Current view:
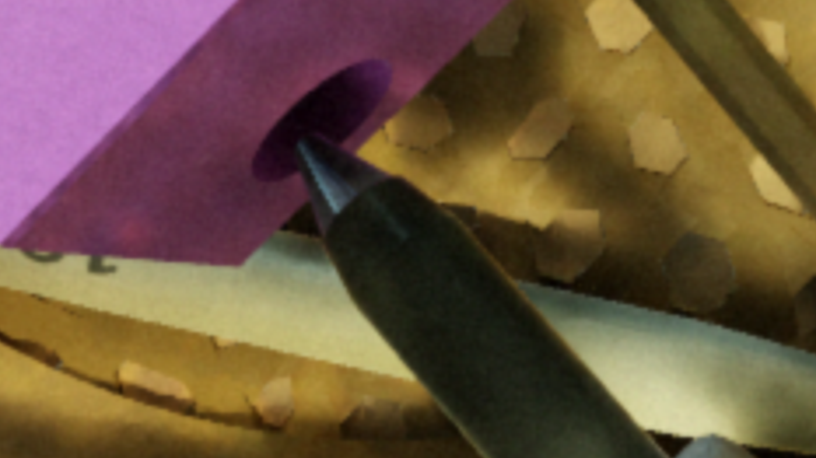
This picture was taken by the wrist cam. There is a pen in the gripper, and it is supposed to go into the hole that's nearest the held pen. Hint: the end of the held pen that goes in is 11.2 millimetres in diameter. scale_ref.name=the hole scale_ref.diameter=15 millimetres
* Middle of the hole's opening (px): (323, 121)
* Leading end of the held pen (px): (302, 141)
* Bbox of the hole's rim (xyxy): [251, 58, 392, 182]
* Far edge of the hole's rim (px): (341, 143)
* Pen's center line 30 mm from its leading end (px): (532, 410)
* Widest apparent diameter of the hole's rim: 177 px
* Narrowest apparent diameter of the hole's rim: 60 px
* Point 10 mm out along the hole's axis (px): (396, 207)
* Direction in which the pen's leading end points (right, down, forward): [-0.62, -0.73, 0.29]
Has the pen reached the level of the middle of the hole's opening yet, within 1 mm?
Yes
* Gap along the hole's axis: 0.3 mm
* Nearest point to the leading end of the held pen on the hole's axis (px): (325, 123)
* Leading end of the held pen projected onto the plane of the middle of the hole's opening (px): (300, 138)
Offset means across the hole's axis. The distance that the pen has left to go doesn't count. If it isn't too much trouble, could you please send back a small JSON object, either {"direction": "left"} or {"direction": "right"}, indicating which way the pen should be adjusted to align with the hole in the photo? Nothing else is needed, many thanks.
{"direction": "right"}
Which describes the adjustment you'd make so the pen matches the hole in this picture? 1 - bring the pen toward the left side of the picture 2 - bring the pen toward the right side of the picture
2
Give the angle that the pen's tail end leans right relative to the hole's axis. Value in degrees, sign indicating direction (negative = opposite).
0
